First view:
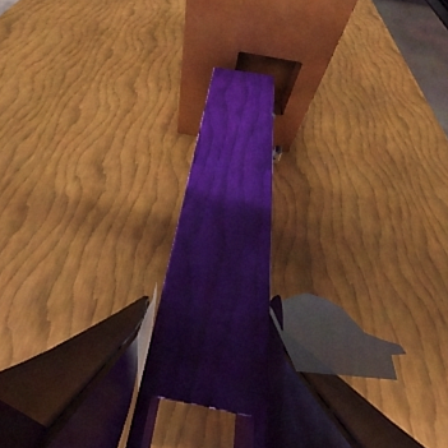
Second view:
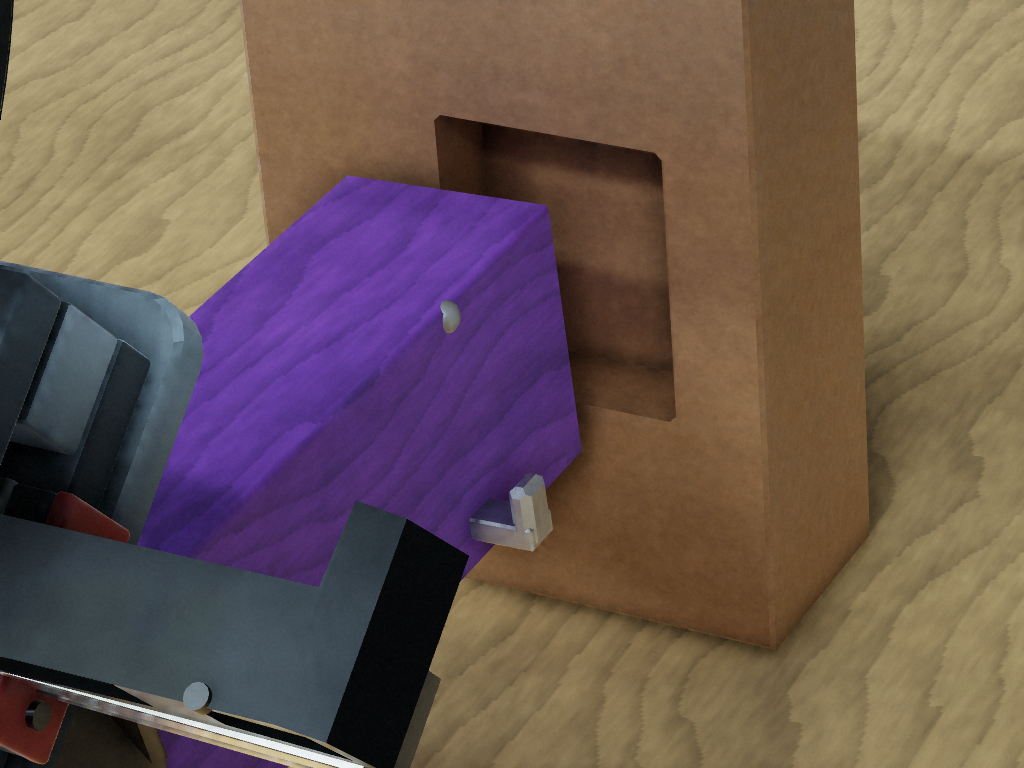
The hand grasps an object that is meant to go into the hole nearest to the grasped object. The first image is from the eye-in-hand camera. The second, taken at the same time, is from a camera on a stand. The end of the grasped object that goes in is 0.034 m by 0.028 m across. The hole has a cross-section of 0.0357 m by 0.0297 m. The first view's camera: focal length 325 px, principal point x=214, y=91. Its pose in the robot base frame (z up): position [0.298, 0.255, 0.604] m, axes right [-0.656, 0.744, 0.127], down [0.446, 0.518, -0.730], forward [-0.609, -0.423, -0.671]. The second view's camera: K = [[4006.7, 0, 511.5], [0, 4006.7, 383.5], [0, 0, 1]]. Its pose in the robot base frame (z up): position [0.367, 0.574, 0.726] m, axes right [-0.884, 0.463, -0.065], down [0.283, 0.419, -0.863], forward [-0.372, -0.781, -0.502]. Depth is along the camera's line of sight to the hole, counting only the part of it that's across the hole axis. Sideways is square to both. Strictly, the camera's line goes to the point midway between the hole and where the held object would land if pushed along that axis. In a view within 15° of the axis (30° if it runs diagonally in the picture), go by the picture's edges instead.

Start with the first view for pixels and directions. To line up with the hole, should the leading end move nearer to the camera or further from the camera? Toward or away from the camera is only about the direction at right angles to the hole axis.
Nearer
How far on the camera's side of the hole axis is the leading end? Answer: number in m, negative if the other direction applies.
-0.004
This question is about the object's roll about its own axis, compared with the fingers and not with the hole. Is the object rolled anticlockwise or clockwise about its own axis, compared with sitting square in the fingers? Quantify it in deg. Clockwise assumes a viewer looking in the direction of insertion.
2.9° anticlockwise
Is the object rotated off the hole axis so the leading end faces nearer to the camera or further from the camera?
Nearer
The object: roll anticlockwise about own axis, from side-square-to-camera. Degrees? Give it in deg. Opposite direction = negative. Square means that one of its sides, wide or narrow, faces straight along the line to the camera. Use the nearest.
-2.0
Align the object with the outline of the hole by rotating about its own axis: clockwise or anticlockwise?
Clockwise
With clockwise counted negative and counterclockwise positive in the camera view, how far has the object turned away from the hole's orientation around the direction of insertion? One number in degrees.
+2.7°
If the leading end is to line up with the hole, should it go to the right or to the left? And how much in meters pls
0.011 m right
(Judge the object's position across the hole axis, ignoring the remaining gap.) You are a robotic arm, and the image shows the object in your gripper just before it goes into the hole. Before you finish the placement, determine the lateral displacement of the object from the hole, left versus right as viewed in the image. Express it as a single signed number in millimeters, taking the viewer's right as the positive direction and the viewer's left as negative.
-11 mm
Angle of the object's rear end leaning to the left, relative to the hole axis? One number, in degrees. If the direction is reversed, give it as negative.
+1.2
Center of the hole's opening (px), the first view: x=262, y=86
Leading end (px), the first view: x=239, y=96
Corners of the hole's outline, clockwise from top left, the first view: x=238, y=51, x=302, y=62, x=282, y=115, x=227, y=106
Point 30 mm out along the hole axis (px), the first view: x=261, y=131
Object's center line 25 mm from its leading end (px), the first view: x=234, y=135
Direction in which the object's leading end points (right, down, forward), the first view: [0.14, -0.68, 0.72]
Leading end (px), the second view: x=465, y=312
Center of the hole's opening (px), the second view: x=555, y=269
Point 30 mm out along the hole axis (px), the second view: x=431, y=389
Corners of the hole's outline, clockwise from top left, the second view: x=433, y=113, x=661, y=153, x=676, y=423, x=456, y=377
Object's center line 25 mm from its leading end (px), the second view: x=358, y=418
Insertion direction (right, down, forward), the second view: [0.47, -0.47, 0.75]
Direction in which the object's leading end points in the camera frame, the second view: [0.48, -0.49, 0.72]
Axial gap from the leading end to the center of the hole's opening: 0.005 m
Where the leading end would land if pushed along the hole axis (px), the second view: x=483, y=295
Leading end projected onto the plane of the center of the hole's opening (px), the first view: x=240, y=90
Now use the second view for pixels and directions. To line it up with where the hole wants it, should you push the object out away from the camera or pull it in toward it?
Pull in
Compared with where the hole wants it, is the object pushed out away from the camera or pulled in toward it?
Pushed out
